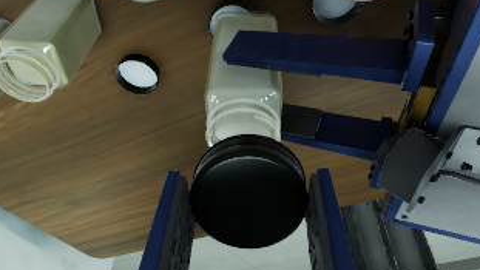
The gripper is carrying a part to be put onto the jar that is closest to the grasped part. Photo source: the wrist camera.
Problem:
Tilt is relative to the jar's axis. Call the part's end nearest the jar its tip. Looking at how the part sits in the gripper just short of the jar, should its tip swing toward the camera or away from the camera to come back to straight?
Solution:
Its tip should swing 23° toward the camera.
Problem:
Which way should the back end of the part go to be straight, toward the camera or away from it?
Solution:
Away from the camera, by 23°.
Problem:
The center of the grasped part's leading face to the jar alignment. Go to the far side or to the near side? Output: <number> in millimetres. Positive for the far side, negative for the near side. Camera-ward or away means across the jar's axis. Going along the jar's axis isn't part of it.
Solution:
22
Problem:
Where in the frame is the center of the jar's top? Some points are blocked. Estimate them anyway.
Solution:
(242, 145)
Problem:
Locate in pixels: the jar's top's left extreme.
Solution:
(206, 144)
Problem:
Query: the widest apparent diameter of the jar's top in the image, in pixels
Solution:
72 px
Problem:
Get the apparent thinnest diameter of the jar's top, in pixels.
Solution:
48 px
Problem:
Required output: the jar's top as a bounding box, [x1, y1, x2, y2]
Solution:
[207, 119, 278, 166]
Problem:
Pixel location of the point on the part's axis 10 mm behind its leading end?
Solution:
(248, 200)
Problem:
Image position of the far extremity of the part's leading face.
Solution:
(247, 229)
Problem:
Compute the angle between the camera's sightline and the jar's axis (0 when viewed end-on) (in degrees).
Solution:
48°
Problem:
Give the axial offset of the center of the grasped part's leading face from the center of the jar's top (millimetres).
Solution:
39 mm
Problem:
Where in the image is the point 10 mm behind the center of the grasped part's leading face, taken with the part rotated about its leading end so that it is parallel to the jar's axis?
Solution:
(248, 208)
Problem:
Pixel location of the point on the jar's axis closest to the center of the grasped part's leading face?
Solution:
(241, 215)
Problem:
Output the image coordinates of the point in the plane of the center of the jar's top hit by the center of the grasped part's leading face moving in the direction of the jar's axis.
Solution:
(249, 112)
